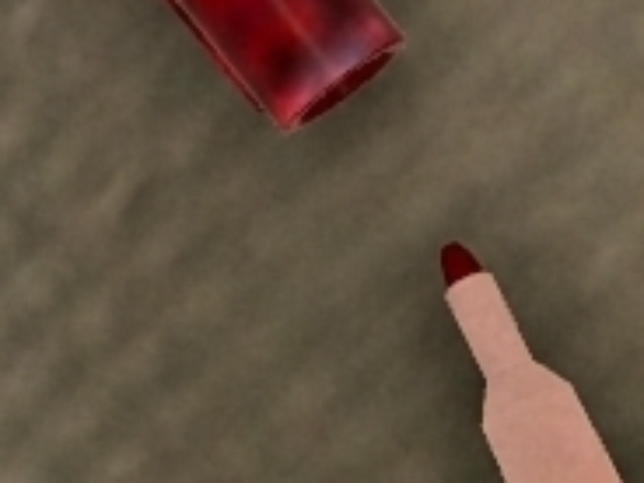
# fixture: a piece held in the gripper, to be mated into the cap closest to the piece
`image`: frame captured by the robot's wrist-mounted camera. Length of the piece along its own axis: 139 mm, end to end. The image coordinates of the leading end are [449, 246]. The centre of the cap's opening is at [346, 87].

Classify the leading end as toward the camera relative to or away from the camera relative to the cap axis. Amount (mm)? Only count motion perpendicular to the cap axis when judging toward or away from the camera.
Hard to tell from this view: somewhere between 3 mm toward and 9 mm away. A closer look or another angle would help.
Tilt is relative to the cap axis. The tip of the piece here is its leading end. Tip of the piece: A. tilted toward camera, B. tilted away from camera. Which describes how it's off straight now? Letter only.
B
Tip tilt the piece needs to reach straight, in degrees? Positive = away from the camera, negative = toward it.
-18°
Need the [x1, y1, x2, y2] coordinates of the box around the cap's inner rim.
[300, 51, 392, 123]
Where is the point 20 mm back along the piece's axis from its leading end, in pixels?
[530, 414]
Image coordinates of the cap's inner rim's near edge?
[341, 80]
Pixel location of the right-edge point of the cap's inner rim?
[393, 52]
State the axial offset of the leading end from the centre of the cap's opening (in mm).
20 mm
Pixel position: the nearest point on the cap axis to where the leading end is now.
[464, 235]
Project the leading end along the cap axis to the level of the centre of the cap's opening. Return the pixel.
[334, 102]
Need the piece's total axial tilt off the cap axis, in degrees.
21 degrees
